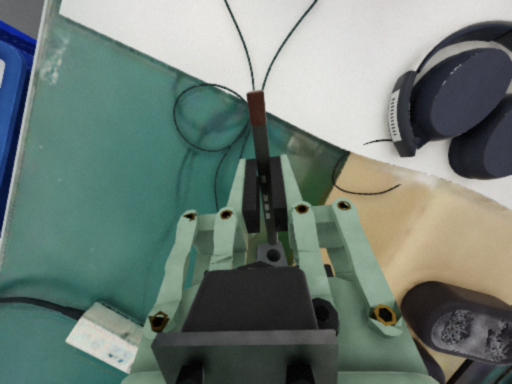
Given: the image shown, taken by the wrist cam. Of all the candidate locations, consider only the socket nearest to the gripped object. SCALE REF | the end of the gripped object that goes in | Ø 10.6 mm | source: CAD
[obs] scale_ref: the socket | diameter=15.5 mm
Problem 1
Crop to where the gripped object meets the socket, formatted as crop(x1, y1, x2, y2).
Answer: crop(200, 200, 300, 300)
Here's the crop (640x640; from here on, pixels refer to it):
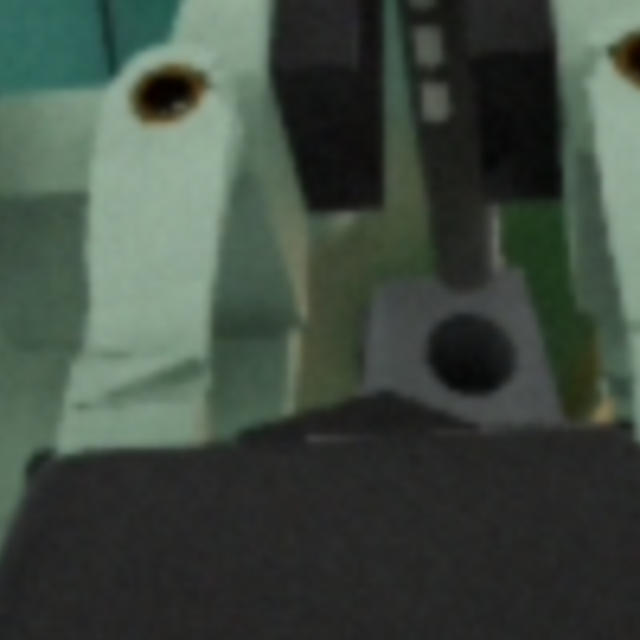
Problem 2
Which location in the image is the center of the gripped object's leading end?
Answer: (467, 270)
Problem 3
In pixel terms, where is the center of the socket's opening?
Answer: (470, 353)
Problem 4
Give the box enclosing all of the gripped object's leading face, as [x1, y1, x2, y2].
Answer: [434, 245, 500, 297]
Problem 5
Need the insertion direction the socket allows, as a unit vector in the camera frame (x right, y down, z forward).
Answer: [-0.07, 0.75, 0.65]
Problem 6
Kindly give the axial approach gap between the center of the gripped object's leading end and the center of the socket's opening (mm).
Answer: 23.3 mm
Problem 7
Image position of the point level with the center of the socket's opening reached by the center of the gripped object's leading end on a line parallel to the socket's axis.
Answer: (450, 352)
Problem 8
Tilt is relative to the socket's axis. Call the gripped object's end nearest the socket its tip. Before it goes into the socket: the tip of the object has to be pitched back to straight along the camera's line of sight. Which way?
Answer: Away from the lens
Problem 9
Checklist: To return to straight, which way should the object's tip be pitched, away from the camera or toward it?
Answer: The tip should be pitched 4° away from the camera.
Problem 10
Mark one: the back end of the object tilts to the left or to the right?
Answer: left
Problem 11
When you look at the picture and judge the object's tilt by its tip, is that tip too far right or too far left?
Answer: The tip is too far right.
